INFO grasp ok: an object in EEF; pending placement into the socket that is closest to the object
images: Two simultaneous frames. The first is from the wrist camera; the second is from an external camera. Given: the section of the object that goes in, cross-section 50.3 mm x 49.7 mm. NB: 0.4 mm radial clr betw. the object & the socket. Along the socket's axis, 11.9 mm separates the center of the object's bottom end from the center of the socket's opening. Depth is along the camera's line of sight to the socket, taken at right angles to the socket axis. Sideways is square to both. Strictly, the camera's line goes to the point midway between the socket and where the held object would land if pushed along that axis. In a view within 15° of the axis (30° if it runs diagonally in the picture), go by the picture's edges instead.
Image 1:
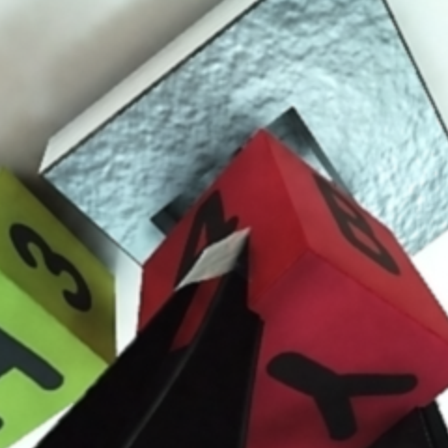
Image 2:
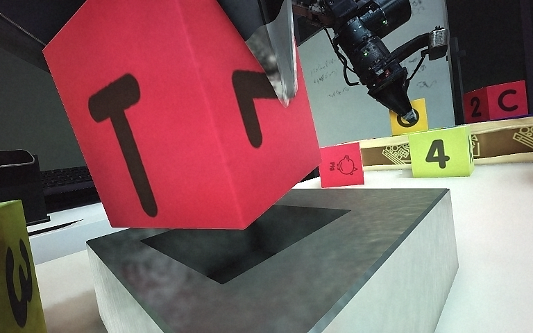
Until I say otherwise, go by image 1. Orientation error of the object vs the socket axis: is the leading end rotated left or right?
right

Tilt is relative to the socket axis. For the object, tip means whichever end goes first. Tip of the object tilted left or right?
Right

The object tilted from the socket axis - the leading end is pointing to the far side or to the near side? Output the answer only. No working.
near side

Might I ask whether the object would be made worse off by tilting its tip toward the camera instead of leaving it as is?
Yes

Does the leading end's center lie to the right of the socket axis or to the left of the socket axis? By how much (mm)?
3.5 mm left

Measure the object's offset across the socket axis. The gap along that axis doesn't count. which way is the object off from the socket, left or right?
left

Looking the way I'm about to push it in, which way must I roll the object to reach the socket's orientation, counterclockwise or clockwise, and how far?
Clockwise, 15°.

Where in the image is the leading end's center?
[269, 245]

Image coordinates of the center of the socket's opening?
[270, 224]

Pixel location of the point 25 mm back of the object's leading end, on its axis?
[287, 305]

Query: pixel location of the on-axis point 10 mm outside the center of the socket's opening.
[280, 239]

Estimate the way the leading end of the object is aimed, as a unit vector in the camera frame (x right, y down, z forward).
[-0.18, -0.53, 0.83]

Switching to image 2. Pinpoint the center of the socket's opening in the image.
[243, 225]

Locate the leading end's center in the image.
[226, 192]

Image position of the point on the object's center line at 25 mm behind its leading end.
[204, 116]

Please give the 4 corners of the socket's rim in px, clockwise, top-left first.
[138, 240], [251, 203], [352, 210], [222, 284]

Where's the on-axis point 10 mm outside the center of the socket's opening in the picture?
[239, 196]

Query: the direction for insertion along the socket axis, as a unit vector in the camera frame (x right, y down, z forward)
[0.15, 0.99, 0.05]

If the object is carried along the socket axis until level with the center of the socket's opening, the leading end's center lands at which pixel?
[232, 228]

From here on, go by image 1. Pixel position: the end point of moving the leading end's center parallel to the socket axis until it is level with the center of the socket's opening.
[258, 226]
